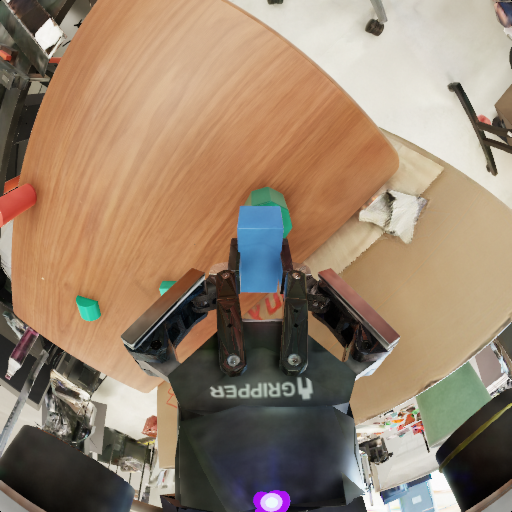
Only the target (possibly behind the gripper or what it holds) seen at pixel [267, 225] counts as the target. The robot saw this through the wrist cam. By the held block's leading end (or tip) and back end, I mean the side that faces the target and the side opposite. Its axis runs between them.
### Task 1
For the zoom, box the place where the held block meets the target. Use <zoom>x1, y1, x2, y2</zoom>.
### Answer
<zoom>180, 150, 320, 290</zoom>
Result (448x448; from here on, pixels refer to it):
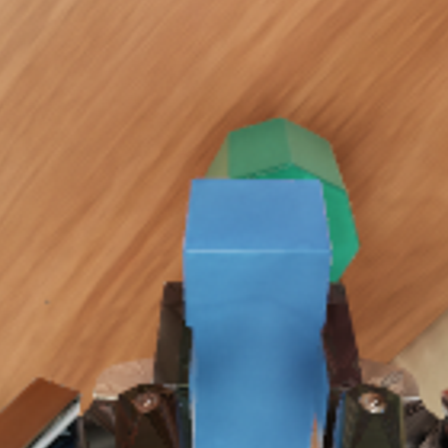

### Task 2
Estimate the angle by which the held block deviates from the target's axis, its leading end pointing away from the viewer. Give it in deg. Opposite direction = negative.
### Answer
-8

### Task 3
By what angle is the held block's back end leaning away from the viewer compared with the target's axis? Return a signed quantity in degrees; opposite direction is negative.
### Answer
+8

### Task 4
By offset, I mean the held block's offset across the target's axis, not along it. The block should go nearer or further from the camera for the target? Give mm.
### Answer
Nearer, 8.3 mm.

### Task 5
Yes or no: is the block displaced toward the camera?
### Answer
No

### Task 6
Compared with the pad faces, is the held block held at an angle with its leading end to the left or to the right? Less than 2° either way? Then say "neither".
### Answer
neither

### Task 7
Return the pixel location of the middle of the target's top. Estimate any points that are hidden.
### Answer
[281, 240]

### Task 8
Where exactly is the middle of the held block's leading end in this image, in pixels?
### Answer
[253, 285]

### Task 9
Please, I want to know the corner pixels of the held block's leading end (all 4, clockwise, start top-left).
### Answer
[190, 176], [321, 178], [304, 375], [196, 374]

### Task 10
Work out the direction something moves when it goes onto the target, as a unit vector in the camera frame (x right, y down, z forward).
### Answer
[-0.01, -0.53, 0.85]

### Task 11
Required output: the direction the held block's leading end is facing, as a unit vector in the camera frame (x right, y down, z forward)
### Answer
[0.00, -0.65, 0.76]

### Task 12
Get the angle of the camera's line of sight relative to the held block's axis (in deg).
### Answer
36

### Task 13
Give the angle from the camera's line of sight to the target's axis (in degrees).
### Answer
25

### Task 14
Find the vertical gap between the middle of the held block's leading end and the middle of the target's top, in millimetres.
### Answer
6.5

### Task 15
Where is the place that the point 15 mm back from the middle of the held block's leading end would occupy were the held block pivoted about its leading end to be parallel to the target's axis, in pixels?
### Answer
[254, 316]

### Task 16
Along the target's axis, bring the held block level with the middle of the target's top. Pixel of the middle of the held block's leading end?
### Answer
[252, 272]
